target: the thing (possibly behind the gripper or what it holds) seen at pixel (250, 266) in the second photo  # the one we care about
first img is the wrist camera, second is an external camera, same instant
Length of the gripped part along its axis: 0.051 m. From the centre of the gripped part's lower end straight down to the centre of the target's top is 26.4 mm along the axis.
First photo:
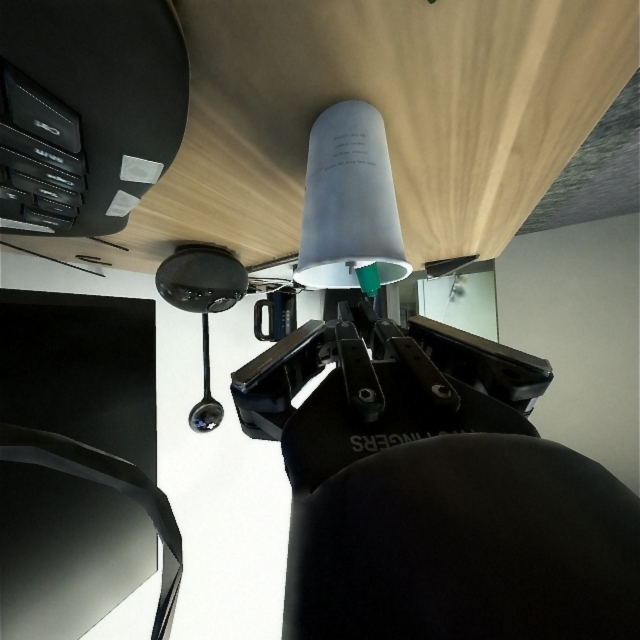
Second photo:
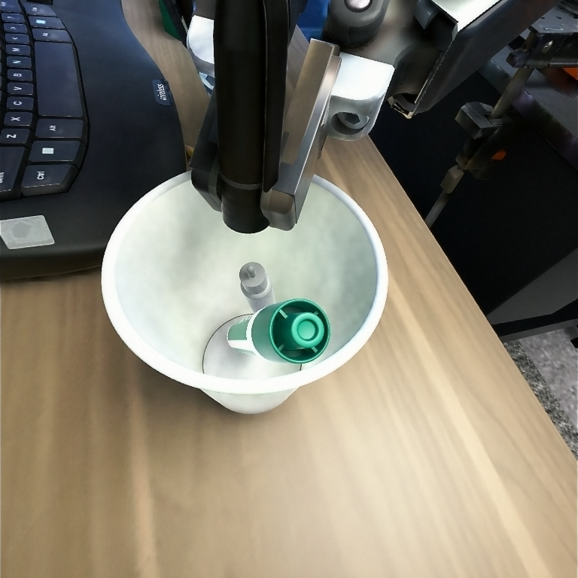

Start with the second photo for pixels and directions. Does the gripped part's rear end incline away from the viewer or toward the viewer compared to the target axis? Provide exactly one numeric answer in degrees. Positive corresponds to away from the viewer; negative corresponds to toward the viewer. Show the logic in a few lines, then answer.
If it were straight, the gripped part would be seen about 43° from end-on
It's seen about 46° from end-on
Its rear end leans 46 - 43 = 3° away from the viewer, so its leading end points toward the viewer
So: 3
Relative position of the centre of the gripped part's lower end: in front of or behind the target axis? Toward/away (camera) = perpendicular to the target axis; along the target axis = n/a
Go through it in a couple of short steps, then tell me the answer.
The second photo: leading end at [247, 215], target at [250, 266]
The first photo: leading end at [351, 308], target at [350, 274]
Let g be the gap along the axis, d the offset away from the second photo's camera, and s the offset to the right in the second photo
s ≈ -0.7 mm
In the second photo it looks 12.7 mm out along the axis: 0.57 g + 0.82 d = 12.7
In the first photo it looks 26.4 mm out along the axis: 0.97 g - 0.22 d - 0.04 s = 26.4
Solving: g = 26.5 mm, d = -2.9 mm
So: in front
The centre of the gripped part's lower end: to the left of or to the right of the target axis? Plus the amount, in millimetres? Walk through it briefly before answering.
Leading end at [247, 215], target at [250, 266]
Gap along the axis ≈ 26.4 mm
Pushed straight on, it lands at [248, 274]
Its miss has a component of 2.2 px to the left
Scale that way ≈ 3.16 px/mm
Offset = 2.2 / 3.16 = 0.7 mm
So: 0.7 mm left
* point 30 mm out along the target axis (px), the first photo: [352, 312]
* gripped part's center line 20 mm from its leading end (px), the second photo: [248, 141]
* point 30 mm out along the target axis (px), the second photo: [250, 196]
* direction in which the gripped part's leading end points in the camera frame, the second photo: [-0.11, 0.56, 0.82]
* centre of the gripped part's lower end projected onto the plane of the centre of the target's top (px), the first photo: [350, 275]
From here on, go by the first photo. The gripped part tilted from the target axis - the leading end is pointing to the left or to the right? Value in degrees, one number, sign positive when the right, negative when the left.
0
